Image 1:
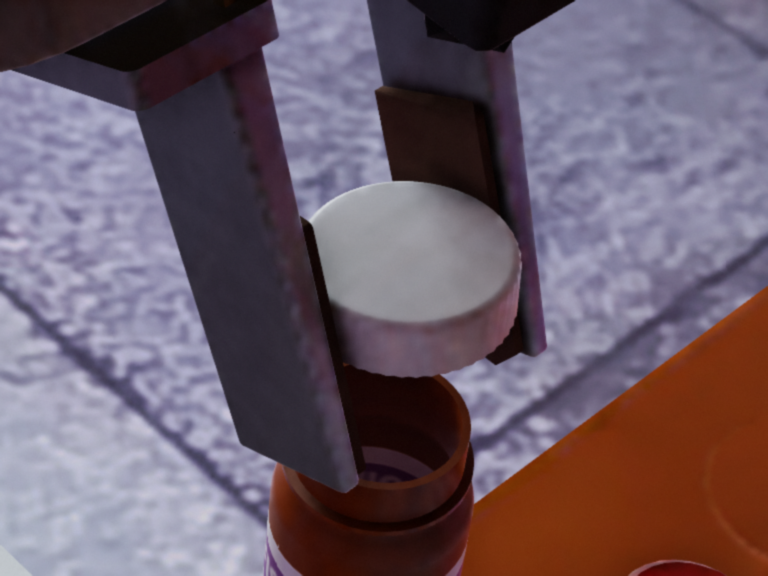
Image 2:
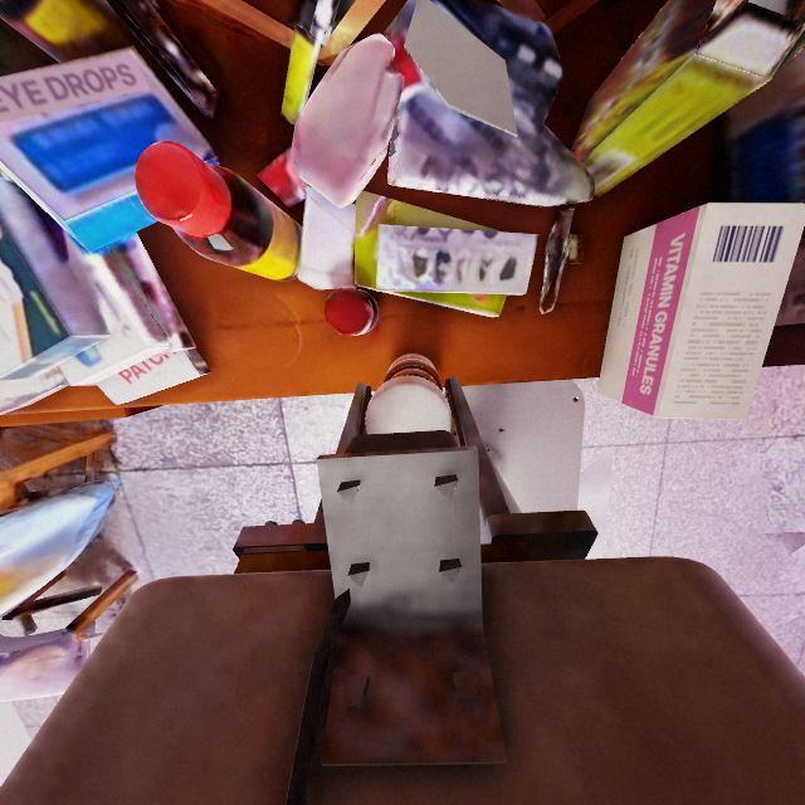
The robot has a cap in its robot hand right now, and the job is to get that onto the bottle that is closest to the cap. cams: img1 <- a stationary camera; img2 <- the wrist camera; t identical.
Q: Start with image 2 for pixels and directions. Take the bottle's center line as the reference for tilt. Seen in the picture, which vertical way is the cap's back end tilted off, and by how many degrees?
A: Down, 5°
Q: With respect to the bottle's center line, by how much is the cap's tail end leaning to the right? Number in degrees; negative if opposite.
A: 0
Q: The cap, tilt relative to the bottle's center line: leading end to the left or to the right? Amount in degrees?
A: 0 degrees
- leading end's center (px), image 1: [406, 299]
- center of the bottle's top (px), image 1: [382, 420]
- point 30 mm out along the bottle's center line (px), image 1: [399, 301]
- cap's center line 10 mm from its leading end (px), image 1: [408, 253]
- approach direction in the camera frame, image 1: [-0.09, 0.70, 0.71]
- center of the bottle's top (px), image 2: [412, 399]
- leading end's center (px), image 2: [408, 415]
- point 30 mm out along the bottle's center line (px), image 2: [412, 415]
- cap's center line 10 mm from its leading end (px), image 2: [408, 423]
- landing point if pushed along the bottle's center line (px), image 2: [409, 399]
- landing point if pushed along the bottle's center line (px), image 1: [389, 415]
